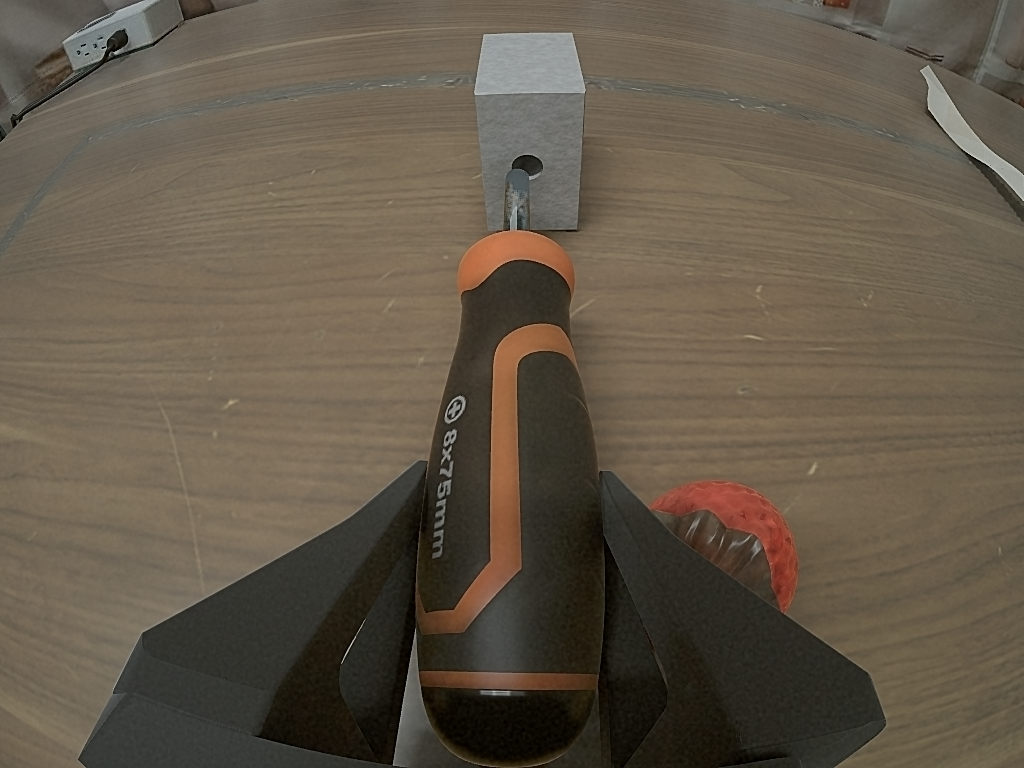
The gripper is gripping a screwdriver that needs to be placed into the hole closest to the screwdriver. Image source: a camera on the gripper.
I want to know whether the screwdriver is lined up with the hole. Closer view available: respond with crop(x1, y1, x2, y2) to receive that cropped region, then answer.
crop(470, 120, 580, 230)
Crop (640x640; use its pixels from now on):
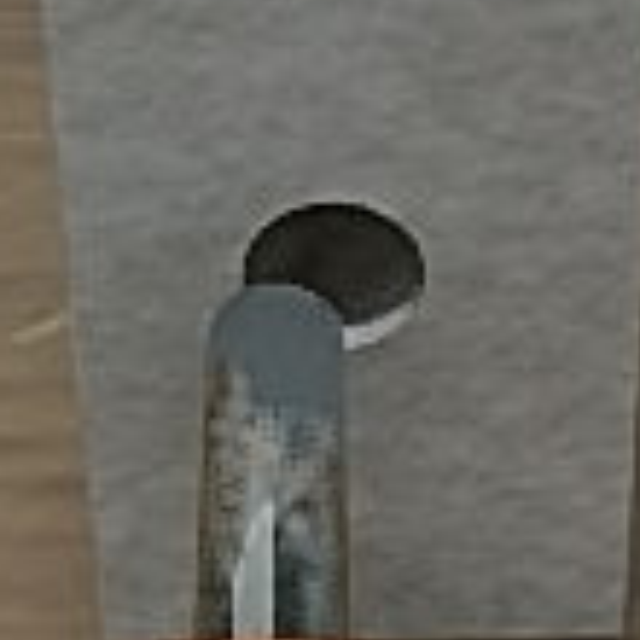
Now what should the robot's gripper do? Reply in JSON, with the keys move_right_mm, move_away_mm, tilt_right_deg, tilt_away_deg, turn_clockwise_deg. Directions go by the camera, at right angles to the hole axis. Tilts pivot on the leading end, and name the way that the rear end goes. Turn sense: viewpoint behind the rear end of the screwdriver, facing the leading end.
{"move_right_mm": 3.5, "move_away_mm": -0.2, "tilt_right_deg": 0, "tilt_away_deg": 3, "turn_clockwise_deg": 0}
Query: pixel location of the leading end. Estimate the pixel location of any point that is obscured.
(276, 338)
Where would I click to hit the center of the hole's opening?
(333, 276)
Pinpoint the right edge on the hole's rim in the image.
(425, 277)
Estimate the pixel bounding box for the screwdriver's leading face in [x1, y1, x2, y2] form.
[206, 281, 345, 394]
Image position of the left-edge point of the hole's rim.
(241, 276)
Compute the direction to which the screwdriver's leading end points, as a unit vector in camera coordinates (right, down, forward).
[0.01, -0.82, 0.57]
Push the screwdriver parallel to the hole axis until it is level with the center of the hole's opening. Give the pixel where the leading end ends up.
(276, 278)
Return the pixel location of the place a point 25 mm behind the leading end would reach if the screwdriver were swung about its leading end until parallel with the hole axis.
(273, 604)
